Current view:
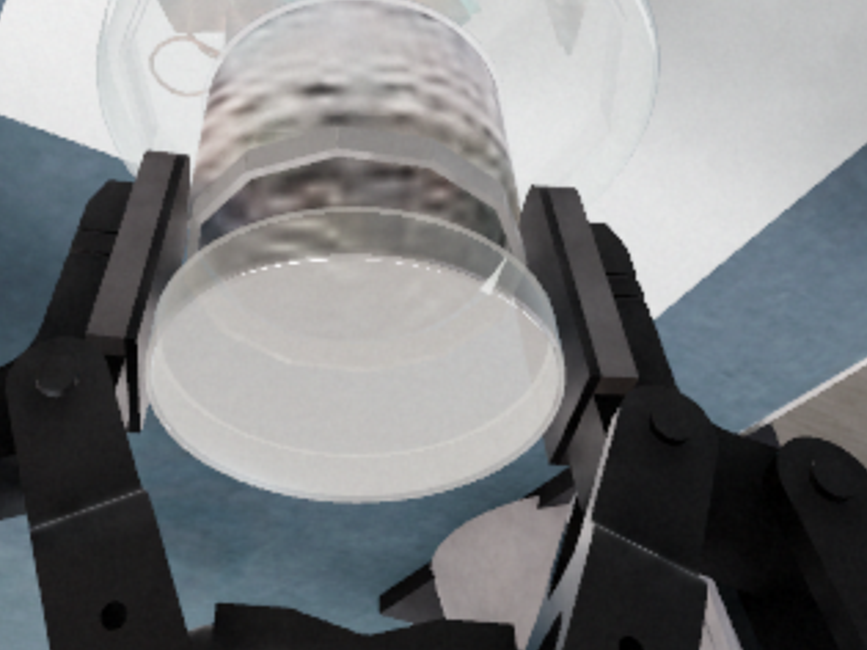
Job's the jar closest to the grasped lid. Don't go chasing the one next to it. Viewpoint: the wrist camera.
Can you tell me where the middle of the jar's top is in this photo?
(353, 273)
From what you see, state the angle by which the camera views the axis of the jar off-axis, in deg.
51
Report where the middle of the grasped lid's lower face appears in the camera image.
(353, 348)
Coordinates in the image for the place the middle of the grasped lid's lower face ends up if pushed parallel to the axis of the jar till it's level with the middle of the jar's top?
(353, 291)
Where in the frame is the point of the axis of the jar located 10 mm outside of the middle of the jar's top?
(353, 329)
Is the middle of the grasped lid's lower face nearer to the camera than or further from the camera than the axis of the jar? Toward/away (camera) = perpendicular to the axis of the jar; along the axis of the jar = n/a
Further
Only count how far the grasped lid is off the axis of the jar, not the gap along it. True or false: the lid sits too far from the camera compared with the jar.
True
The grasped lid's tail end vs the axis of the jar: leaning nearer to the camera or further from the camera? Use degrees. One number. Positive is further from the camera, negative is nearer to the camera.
-1
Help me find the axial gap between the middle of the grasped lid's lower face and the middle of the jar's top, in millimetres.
10.2
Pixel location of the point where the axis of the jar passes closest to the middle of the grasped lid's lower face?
(353, 330)
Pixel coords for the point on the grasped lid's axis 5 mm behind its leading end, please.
(353, 378)
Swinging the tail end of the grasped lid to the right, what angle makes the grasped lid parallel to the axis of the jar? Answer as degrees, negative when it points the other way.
0
